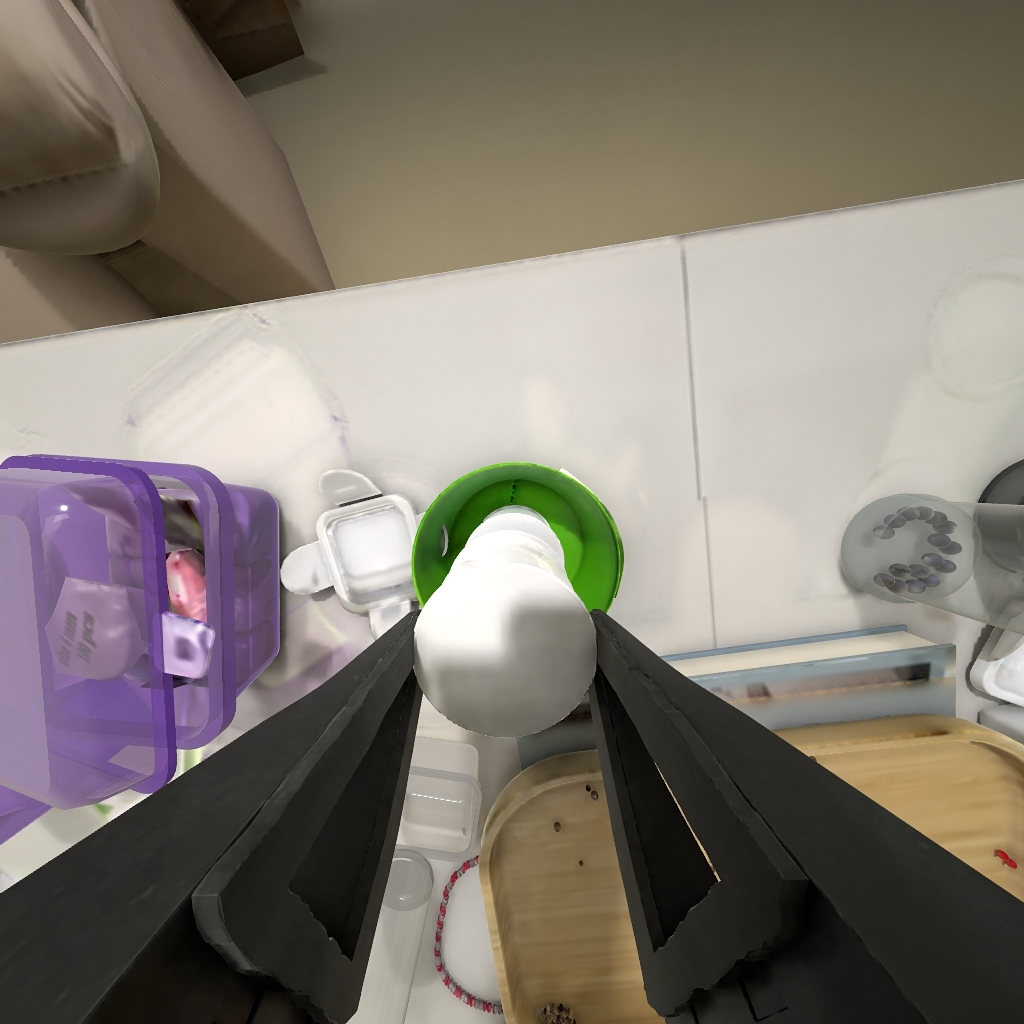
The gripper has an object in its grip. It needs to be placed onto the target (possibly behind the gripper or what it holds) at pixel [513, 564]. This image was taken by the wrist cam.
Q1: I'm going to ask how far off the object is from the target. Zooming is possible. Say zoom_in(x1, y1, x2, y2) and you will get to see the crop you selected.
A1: zoom_in(420, 470, 630, 680)
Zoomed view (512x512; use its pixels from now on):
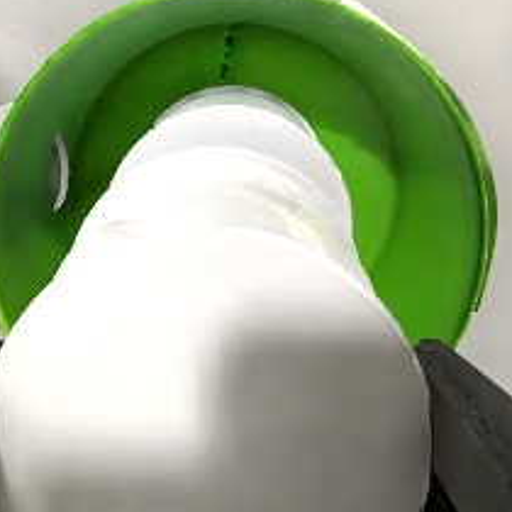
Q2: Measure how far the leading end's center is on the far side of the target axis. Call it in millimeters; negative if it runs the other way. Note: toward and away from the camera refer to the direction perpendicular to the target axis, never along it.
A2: 4.2
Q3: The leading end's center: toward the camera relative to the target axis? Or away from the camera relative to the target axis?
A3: away
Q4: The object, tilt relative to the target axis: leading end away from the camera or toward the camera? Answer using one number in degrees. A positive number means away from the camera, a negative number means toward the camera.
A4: -1.4
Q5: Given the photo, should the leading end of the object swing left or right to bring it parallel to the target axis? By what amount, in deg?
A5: right, 1.0 deg
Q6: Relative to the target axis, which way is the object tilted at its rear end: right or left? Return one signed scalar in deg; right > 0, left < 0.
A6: 1.0
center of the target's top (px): [227, 230]
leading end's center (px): [214, 289]
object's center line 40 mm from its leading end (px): [208, 421]
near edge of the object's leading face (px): [225, 145]
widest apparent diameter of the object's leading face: 292 px
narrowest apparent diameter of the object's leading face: 278 px
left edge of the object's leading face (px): [68, 278]
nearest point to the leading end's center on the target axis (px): [225, 265]
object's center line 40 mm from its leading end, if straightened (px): [202, 413]
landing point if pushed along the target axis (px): [218, 250]
